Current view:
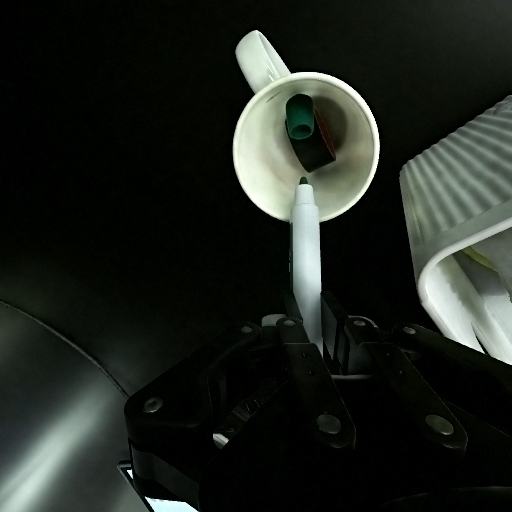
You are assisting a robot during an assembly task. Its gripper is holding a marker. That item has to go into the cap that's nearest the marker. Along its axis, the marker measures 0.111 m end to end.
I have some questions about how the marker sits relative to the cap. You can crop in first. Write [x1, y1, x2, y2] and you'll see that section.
[200, 30, 390, 220]
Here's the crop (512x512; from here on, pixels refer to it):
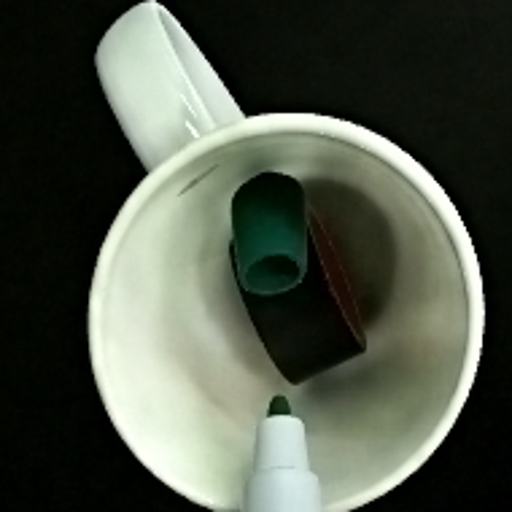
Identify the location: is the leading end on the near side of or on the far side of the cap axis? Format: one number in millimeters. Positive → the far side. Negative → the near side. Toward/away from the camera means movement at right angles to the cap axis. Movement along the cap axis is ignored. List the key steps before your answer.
Leading end at (278, 397), cap at (272, 274)
Gap along the axis ≈ 35.1 mm
Pushed straight in, it lands at (275, 272)
Its miss has a component of 2.2 px to the near side
Scale that way ≈ 2.76 px/mm
Offset = 2.2 / 2.76 = 0.8 mm
Answer: -0.8
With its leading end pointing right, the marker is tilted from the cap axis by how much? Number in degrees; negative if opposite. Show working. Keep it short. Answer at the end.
Leading end at (278, 397)
20 mm back along its center line: (280, 477)
If it were straight, that would be at (281, 475)
The difference has a component of 1.1 px left
At about 4.44 px/mm, that's 1.1 / 4.44 = 0.2 mm
Its back end leans asin(0.2 / 20) = 1° that way, so its leading end points right
Answer: 1
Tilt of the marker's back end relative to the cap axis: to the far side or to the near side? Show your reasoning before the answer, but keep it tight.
If it were straight, the marker would be seen about 59° from end-on
It's seen about 63° from end-on
Its back end leans 63 - 59 = 4° to the far side, so its leading end points to the near side
Answer: far side
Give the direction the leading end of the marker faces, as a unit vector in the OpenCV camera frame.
[0.02, -0.98, 0.22]
